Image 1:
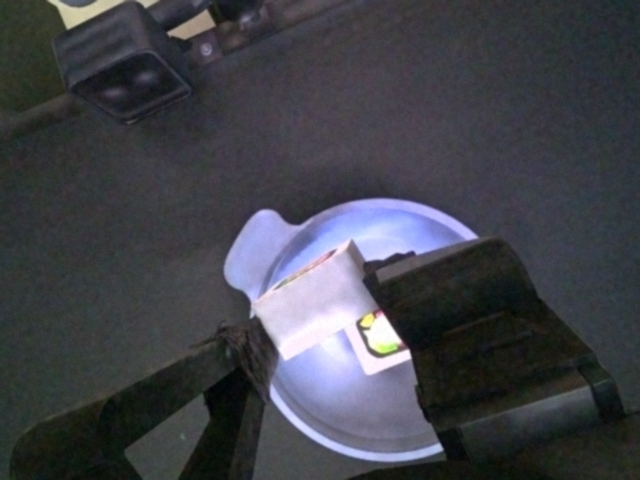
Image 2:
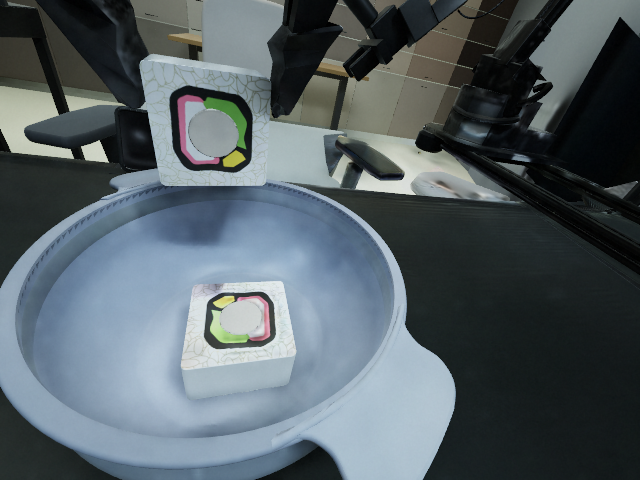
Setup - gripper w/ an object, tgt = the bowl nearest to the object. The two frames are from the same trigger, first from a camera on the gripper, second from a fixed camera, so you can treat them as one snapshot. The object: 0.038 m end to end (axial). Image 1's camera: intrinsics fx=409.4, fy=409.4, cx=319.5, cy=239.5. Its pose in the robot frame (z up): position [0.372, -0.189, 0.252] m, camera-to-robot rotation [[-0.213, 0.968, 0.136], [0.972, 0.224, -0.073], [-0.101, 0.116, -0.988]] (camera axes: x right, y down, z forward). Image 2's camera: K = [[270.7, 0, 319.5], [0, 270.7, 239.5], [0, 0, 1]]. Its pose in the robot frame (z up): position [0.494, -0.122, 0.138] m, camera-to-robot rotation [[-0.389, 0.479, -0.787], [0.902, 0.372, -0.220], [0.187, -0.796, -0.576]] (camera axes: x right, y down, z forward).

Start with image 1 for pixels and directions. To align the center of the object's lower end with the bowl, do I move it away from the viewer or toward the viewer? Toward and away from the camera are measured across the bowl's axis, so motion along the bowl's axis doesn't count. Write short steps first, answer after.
Image 1: leading end at [327, 283], bowl at [380, 335]
Image 2: leading end at [215, 174], bowl at [240, 249]
Let g be the gap along the axis, d the offset away from image 1's camera, and s the offset to the right in image 1
s ≈ -23.8 mm
In image 1 it looks -22.8 mm out along the axis: 0.34 g + 0.92 d + 0.18 s = -22.8
In image 2 it looks 30.5 mm out along the axis: 0.77 g - 0.57 d - 0.28 s = 30.5
Solving: g = 12.6 mm, d = -24.8 mm
Answer: Away
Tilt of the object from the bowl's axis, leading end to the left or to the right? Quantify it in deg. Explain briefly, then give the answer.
Leading end at [327, 283]
30 mm back along its center line: [317, 301]
If it were straight, that would be at [319, 302]
The difference has a component of 2.5 px to the left
At about 2.96 px/mm, that's 2.5 / 2.96 = 0.8 mm
Its back end leans asin(0.8 / 30) = 2° that way, so its leading end points to the right
Answer: 2 degrees right
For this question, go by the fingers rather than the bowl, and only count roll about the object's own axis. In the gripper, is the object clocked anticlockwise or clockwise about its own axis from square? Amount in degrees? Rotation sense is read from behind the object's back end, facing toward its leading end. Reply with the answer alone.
8 degrees anticlockwise
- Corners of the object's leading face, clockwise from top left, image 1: [276, 283], [351, 237], [379, 282], [302, 326]
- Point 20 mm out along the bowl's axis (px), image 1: [382, 352]
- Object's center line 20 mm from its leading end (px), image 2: [212, 122]
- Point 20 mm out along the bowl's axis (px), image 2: [241, 199]
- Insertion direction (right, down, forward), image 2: [-0.19, 0.80, 0.58]
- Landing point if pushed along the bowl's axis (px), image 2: [216, 201]
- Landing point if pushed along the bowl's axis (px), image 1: [329, 276]
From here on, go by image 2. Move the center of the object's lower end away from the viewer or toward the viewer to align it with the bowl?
Toward
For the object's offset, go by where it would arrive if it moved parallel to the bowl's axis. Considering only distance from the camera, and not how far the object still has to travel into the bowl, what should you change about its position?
Move it closer to the camera
